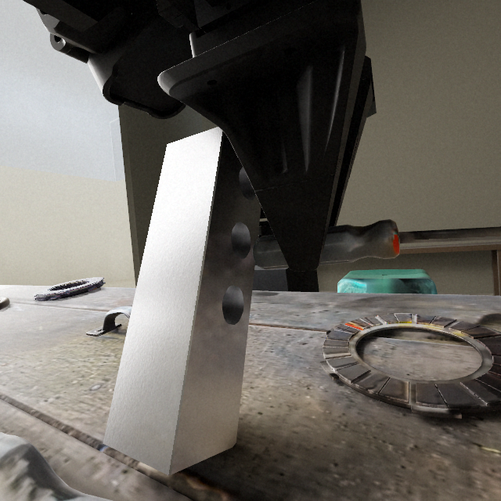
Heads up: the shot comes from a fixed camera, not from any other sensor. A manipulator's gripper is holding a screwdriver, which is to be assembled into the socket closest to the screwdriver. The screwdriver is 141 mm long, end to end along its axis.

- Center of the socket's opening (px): (241,240)
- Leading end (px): (256,253)
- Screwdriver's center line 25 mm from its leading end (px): (311,248)
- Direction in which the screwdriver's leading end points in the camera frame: [-0.90, 0.08, 0.43]
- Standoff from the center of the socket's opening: 2.7 mm
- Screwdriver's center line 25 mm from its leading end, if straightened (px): (309,250)
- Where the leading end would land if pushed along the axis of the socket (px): (251,253)

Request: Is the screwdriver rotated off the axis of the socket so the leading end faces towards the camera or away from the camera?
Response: Towards

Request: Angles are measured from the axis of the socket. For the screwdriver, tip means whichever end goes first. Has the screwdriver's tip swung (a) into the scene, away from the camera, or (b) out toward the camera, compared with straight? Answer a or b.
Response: b

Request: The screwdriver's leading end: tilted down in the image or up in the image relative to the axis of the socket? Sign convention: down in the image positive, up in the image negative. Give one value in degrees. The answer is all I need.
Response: 1

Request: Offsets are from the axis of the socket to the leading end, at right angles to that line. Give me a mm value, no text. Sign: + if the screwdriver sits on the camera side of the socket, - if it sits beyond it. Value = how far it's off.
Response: -7.2

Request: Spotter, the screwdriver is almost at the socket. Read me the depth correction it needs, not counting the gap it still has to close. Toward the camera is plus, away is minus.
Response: +7.2 mm

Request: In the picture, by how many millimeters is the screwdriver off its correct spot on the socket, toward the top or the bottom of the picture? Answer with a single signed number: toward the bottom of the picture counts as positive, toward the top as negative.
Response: +6.0 mm

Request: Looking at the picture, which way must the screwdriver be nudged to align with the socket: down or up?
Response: Up
